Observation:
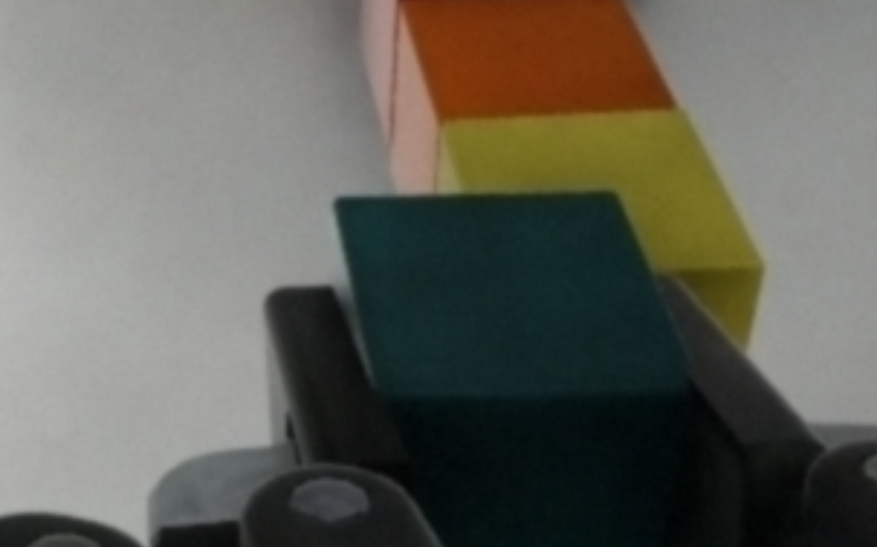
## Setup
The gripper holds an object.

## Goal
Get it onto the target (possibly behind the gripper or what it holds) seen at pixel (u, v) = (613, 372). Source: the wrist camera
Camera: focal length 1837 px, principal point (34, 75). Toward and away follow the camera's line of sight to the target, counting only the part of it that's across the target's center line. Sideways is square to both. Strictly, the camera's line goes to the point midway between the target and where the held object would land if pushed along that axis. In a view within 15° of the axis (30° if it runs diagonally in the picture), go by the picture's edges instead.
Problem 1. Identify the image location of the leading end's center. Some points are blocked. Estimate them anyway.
(459, 299)

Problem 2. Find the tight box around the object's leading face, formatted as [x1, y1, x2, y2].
[313, 186, 618, 403]

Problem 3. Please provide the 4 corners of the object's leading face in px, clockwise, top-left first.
(331, 192), (618, 186), (577, 398), (313, 403)

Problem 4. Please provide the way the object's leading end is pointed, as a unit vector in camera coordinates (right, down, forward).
[-0.01, -0.56, 0.83]

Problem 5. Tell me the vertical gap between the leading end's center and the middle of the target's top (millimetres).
2.2

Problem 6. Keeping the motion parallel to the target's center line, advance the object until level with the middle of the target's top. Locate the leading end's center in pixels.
(454, 283)

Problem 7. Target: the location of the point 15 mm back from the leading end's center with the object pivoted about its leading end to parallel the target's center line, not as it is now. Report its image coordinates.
(493, 416)

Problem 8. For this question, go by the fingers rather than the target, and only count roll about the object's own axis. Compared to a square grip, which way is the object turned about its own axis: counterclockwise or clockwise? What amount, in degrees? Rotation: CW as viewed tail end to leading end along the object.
1.5° clockwise

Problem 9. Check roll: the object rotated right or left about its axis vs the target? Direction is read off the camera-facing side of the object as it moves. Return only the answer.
right

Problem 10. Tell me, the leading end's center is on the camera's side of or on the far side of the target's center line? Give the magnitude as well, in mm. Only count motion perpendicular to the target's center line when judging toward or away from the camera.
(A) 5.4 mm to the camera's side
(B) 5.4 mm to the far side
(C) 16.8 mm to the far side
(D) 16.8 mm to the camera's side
D

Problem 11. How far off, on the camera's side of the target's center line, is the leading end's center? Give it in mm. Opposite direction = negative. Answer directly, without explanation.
+16.8

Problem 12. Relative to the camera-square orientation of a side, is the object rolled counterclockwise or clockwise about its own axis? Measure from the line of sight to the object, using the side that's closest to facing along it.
clockwise

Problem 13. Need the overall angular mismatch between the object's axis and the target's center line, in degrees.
0.7
